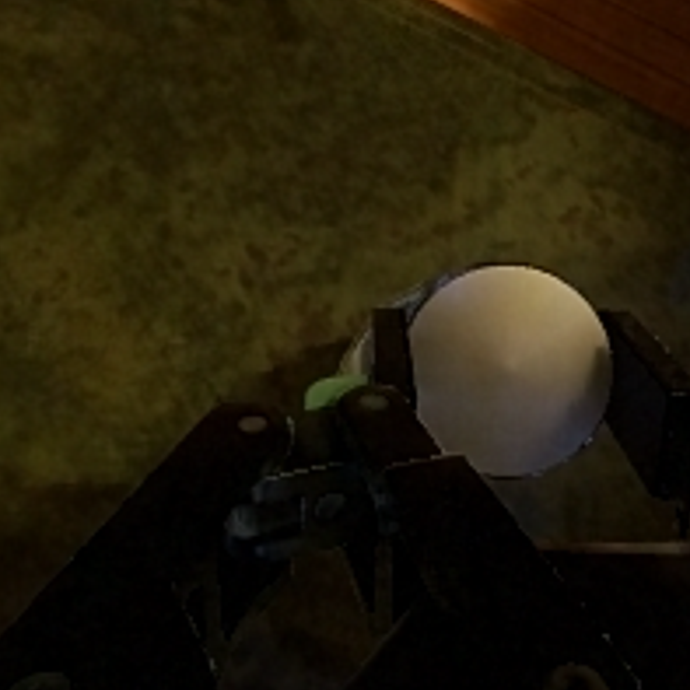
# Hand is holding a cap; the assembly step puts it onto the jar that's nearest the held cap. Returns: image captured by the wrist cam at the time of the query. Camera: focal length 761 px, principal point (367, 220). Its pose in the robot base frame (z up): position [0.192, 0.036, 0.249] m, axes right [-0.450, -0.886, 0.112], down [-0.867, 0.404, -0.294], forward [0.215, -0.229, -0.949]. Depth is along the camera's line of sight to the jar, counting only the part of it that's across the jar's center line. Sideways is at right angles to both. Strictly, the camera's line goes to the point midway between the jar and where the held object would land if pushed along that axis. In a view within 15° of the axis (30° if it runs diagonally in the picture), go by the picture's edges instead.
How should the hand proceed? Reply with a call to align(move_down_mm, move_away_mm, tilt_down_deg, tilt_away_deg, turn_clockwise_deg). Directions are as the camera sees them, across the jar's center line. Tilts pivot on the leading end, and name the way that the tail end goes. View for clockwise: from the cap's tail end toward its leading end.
align(-4.7, -7.5, -8, 11, 0)
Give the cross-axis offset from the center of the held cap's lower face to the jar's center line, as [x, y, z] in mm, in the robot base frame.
[4.9, 7.3, 0.0]
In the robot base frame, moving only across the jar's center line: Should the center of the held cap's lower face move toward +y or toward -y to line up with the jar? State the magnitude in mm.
+y, 7.3 mm
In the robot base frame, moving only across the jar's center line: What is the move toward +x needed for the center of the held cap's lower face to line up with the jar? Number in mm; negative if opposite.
4.9
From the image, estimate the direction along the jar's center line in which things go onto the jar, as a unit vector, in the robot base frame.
[0.00, 0.00, -1.00]
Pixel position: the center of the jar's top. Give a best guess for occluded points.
(449, 362)
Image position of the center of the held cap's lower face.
(496, 363)
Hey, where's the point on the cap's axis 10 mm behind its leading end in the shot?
(504, 368)
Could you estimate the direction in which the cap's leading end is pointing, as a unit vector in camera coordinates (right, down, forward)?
[0.00, 0.09, 1.00]
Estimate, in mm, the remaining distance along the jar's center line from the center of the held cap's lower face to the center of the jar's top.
Unclear when looking along the axis: probably 0 to 16 mm. A side view would help.
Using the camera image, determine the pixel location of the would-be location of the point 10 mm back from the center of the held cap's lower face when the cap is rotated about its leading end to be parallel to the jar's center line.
(509, 358)
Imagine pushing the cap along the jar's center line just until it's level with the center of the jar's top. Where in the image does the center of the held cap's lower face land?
(487, 367)
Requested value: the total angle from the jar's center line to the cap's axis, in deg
13.5°
